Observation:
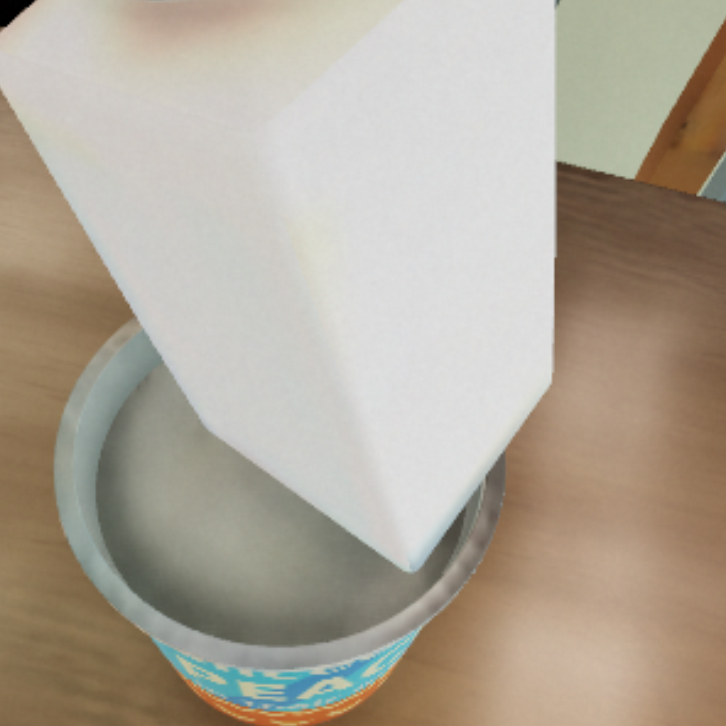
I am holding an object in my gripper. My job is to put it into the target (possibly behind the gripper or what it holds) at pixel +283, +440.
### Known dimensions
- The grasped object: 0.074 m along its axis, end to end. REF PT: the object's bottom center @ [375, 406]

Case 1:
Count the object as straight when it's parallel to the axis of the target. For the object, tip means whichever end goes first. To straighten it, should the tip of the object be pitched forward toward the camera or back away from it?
The tip should be pitched forward toward the camera.

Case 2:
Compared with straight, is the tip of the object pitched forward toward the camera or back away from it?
The tip is pitched back away from the camera.

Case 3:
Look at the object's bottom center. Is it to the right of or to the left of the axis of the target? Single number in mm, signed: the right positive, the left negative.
12.6

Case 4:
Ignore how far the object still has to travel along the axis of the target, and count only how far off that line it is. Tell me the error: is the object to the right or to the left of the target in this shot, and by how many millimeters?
To the right, 12.6 millimeters

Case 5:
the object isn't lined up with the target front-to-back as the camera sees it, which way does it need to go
forward, toward the camera

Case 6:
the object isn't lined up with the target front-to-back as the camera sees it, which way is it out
back, away from the camera
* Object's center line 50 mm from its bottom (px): [283, 66]
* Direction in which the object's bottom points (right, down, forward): [0.21, 0.43, 0.88]
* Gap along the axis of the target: 10.1 mm
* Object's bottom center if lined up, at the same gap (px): [282, 404]
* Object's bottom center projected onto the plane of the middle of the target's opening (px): [367, 441]
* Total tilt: 14°
